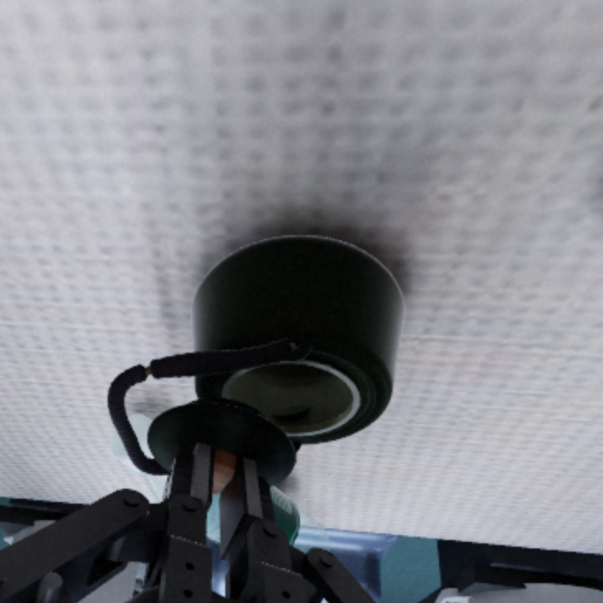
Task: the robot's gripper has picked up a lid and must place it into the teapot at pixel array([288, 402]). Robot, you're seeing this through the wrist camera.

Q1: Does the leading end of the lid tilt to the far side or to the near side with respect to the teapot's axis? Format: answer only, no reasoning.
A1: Far side
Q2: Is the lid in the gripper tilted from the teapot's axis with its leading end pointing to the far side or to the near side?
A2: Far side
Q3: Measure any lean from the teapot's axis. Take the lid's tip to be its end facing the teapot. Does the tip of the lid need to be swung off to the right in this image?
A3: No.
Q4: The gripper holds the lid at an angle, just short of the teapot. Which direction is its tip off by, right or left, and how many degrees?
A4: Right, 3 degrees
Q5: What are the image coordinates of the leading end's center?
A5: (224, 428)
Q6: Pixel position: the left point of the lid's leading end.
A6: (175, 422)
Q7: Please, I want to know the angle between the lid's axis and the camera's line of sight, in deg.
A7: 55
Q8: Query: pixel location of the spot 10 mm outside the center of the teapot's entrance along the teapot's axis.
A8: (287, 421)
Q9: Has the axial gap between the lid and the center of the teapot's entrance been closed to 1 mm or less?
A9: No
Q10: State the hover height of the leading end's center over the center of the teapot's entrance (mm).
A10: 17.2
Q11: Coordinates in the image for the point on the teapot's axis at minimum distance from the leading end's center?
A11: (286, 436)
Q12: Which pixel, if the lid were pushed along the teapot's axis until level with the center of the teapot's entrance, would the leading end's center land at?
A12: (228, 395)
